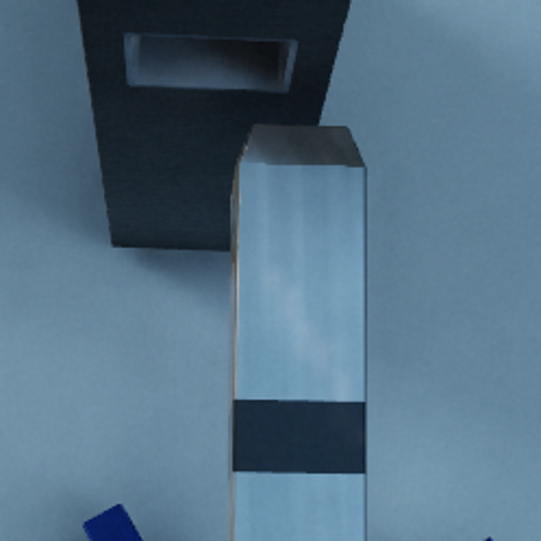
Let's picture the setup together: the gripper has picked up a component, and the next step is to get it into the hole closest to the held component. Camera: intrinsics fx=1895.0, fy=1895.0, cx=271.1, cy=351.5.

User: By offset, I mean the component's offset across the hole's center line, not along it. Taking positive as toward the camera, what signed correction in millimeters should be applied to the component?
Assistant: +8.3 mm

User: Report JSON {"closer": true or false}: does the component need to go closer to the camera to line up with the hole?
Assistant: {"closer": true}

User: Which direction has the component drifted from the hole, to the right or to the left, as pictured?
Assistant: It has drifted to the right.

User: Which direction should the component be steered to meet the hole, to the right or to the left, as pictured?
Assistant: It should be steered to the left.

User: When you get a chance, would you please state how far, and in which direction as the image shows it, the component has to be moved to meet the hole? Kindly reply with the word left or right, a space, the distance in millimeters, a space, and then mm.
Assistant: left 7.6 mm
